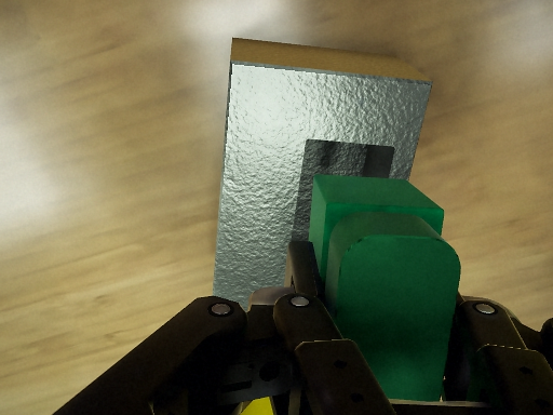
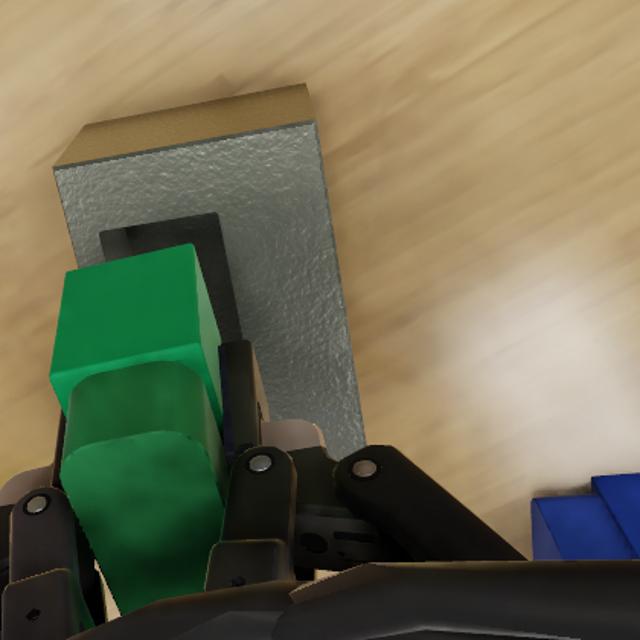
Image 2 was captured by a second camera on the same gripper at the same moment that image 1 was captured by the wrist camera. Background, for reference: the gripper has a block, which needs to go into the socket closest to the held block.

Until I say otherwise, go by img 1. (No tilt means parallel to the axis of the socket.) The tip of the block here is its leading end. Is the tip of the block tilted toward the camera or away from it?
away

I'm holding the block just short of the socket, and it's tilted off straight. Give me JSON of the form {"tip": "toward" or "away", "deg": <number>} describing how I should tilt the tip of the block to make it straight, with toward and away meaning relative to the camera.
{"tip": "toward", "deg": 11.7}

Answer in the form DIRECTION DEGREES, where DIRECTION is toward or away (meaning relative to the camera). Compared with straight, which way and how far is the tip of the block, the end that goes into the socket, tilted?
away 11.7

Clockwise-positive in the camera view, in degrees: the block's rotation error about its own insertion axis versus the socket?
-2.6°

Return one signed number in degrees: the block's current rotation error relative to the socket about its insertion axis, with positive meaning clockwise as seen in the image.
-2.6

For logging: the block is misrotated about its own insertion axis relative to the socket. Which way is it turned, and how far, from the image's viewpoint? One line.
counterclockwise 2.6 degrees

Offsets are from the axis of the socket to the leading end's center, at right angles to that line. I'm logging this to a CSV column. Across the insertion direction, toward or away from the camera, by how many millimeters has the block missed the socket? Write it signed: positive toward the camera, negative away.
-4.5

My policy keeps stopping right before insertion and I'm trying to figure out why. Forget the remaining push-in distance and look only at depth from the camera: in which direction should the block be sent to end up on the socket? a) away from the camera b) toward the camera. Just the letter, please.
b
